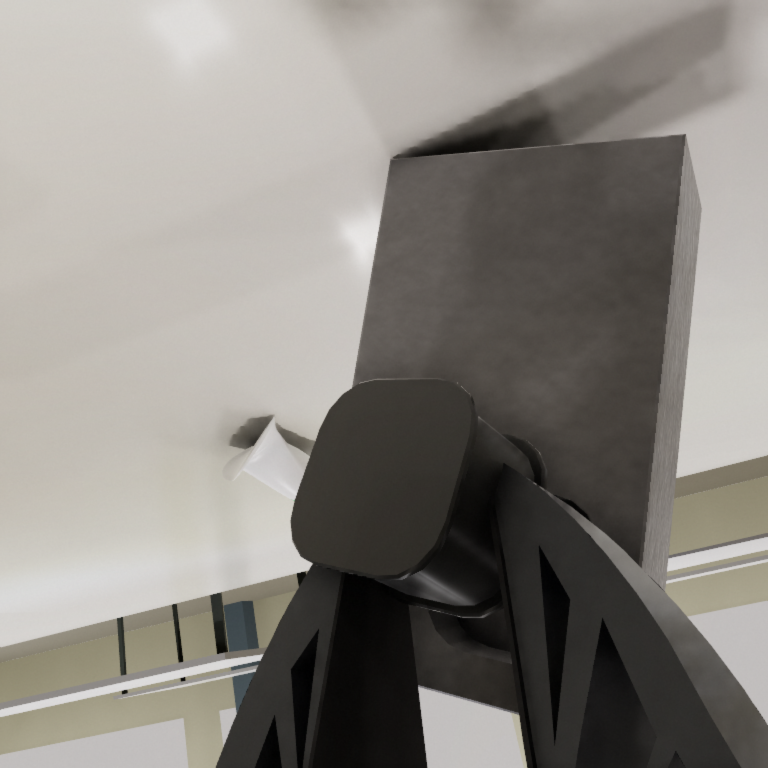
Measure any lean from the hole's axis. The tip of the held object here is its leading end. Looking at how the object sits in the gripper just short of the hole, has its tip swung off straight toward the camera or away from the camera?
Its tip has swung 13° toward the camera.
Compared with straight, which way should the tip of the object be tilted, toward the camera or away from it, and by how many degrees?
Away from the camera, 13°
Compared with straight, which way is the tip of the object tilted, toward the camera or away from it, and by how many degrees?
Toward the camera, 13°
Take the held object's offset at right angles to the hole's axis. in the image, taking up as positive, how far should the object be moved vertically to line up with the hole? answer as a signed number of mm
-7.6 mm
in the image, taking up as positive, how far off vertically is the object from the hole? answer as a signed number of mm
+7.6 mm
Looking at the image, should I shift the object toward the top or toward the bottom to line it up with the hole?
Shift it toward the bottom of the image.
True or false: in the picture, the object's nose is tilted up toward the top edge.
False
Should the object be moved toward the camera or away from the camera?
away from the camera
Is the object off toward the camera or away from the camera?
toward the camera
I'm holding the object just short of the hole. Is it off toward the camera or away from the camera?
It's off toward the camera.
